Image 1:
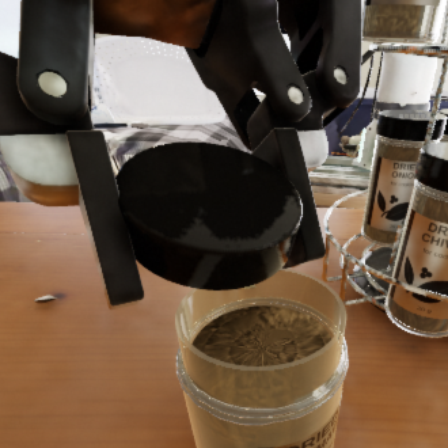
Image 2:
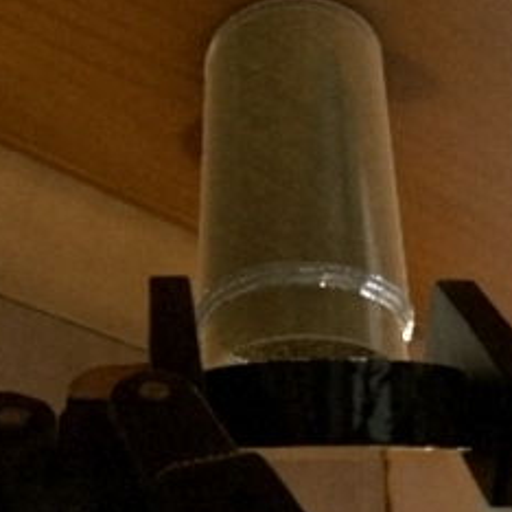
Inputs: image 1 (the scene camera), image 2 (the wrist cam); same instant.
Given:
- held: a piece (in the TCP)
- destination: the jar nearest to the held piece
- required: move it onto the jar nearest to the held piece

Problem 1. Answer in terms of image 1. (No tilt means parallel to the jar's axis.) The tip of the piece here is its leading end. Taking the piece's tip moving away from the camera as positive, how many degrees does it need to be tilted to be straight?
-17°
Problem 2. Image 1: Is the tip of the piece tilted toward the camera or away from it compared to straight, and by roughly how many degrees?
Away from the camera, 17°
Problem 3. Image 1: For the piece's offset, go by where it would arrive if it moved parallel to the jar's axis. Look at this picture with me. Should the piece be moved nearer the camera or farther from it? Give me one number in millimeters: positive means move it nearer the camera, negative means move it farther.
+24 mm
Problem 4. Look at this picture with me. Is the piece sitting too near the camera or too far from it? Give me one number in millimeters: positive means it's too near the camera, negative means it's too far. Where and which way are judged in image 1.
-24 mm
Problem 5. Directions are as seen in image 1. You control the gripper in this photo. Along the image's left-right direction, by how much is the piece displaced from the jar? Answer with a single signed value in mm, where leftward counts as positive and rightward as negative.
+11 mm
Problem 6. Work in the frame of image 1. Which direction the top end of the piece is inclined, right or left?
It is inclined to the right.
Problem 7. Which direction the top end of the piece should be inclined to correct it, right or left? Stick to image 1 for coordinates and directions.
It should be inclined to the left.
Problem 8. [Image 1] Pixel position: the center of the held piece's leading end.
[211, 227]
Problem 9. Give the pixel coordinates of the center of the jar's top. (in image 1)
[261, 308]
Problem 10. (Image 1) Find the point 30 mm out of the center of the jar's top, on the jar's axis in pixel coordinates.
[257, 181]
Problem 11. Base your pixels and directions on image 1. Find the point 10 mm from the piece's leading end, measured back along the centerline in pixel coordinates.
[214, 196]
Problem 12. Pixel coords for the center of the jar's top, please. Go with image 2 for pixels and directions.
[304, 385]
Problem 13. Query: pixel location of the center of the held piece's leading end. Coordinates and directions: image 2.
[323, 377]
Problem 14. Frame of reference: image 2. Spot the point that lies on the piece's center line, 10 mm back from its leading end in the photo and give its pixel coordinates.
[326, 439]
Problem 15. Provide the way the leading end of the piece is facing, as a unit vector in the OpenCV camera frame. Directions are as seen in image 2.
[0.00, -0.95, 0.30]
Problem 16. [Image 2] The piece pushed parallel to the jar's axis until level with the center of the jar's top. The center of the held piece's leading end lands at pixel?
[320, 318]
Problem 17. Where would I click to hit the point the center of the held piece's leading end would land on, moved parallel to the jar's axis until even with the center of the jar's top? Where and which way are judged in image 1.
[215, 263]
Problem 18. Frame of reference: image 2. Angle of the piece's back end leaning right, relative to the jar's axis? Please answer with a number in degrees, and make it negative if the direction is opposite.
0
